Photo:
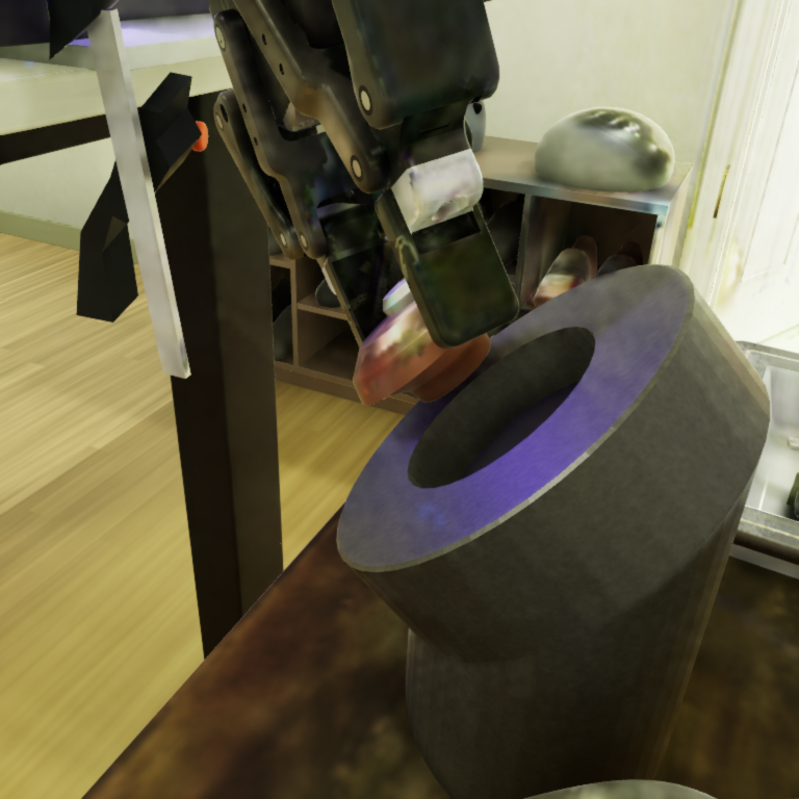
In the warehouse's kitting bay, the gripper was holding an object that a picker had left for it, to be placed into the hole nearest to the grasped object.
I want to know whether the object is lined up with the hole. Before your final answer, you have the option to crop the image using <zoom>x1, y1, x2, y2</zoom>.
<zoom>250, 220, 630, 600</zoom>
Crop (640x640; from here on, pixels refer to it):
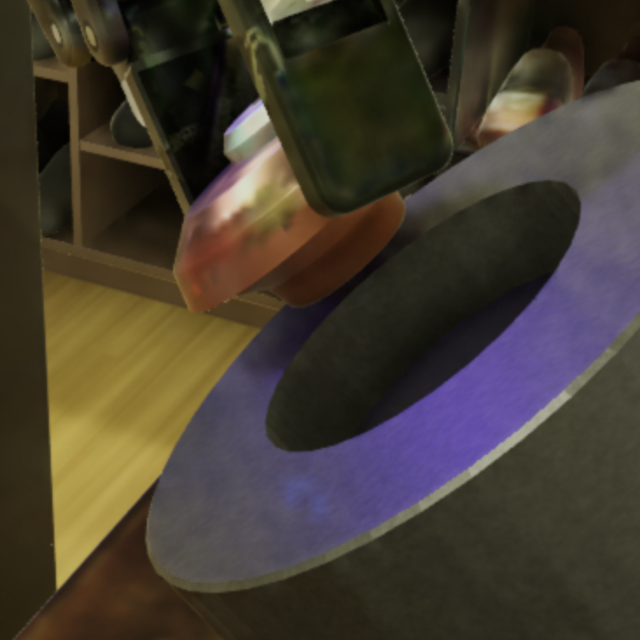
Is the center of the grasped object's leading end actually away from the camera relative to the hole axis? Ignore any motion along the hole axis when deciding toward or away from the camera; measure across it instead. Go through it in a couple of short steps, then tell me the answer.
Leading end at [350, 259], hole at [415, 310]
Gap along the axis ≈ 2.2 mm
Pushed straight in, it lands at [359, 269]
Its miss has a component of 67.4 px away from the camera
Scale that way ≈ 2.08 px/mm
Offset = 67.4 / 2.08 = 32.4 mm
=> Yes
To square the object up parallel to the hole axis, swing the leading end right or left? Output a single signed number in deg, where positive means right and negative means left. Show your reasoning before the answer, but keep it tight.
Leading end at [350, 259]
20 mm back along its center line: [266, 164]
If it were straight, that would be at [269, 163]
The difference has a component of 3.0 px left
At about 6.5 px/mm, that's 3.0 / 6.5 = 0.5 mm
Its tail end leans asin(0.5 / 20) = 1° that way, so its leading end points right
=> -1
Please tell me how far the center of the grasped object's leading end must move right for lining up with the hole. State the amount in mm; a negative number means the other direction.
2.3
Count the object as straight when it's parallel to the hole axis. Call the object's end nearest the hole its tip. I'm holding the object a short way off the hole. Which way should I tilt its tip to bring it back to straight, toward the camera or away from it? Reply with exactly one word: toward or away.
away
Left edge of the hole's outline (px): [266, 435]
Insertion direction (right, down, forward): [0.64, 0.73, 0.25]
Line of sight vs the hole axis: 71°
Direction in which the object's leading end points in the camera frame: [0.66, 0.72, 0.19]
